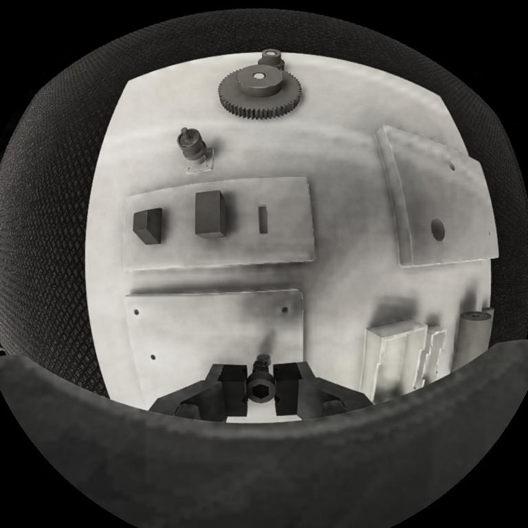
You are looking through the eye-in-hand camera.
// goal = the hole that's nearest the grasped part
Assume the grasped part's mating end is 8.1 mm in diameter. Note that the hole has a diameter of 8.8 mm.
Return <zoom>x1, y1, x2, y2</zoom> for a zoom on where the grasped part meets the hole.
<zoom>210, 330, 310, 430</zoom>
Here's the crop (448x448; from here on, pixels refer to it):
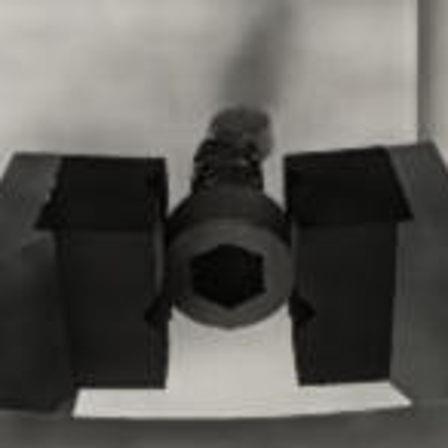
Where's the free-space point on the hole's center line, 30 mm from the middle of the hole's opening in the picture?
[243, 267]
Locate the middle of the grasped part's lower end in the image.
[227, 160]
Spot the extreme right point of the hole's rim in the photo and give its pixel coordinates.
[276, 138]
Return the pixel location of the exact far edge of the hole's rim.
[240, 168]
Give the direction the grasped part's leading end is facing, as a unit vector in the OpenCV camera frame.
[-0.02, 0.10, 1.00]
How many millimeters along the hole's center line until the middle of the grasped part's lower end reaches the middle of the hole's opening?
6 mm
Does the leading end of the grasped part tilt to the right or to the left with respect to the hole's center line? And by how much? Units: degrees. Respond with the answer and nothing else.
0 degrees
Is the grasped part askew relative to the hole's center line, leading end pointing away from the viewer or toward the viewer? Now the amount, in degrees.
Away, 4 degrees
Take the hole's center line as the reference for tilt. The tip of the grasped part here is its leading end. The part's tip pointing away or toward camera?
away
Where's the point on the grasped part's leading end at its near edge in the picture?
[227, 129]
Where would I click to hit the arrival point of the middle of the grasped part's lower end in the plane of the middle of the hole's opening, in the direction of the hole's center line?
[227, 137]
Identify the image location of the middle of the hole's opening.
[240, 138]
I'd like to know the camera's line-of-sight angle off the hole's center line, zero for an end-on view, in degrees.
26 degrees
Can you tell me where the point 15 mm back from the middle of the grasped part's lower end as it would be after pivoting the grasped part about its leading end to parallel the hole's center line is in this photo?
[226, 222]
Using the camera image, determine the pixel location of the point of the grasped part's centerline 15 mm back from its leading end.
[227, 214]
